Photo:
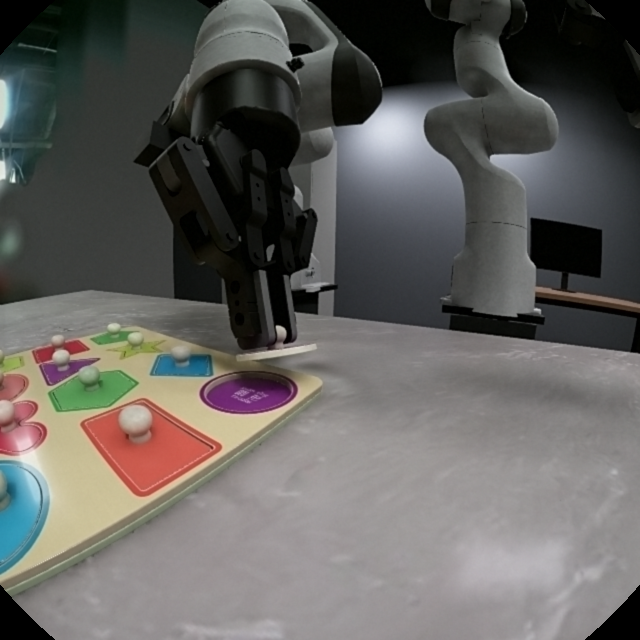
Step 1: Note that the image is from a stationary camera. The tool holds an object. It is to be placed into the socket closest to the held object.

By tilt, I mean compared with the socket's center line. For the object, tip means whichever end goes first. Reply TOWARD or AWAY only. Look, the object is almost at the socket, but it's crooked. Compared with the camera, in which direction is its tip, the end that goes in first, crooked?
TOWARD
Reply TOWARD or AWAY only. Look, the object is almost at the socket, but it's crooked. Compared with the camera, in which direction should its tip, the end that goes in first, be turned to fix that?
AWAY
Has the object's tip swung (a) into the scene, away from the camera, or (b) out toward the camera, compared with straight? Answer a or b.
b
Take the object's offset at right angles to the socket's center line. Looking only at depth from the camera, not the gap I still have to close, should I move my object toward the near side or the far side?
Toward the near side.
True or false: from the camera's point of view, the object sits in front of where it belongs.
False
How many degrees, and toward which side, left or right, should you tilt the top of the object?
7 degrees, right
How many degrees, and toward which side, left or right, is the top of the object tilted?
7 degrees, left
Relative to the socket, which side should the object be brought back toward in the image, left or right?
Left
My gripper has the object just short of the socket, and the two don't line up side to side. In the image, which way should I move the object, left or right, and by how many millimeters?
Left, 15 mm
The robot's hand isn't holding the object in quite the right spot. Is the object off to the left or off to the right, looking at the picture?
It's off to the right.
